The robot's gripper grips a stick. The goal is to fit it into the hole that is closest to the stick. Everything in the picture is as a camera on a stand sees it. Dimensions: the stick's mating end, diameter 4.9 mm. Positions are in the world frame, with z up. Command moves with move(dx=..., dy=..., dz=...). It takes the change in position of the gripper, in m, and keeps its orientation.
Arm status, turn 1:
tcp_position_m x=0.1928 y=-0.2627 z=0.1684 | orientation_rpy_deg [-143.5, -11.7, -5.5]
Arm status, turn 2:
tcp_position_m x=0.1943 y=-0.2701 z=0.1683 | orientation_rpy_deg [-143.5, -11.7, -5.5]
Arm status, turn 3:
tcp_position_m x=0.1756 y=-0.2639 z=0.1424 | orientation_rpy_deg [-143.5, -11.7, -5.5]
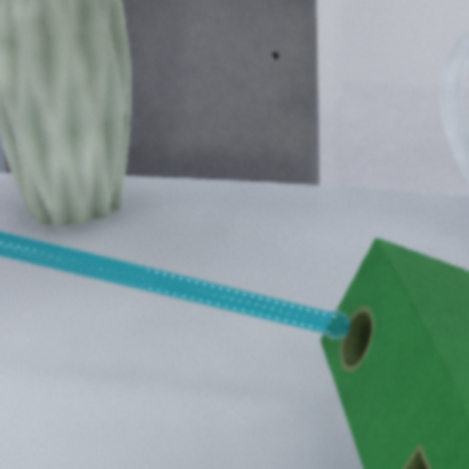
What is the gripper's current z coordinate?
0.1424

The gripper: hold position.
move(dx=0.0000, dy=0.0000, dz=0.0000)

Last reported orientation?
[-143.5, -11.7, -5.5]
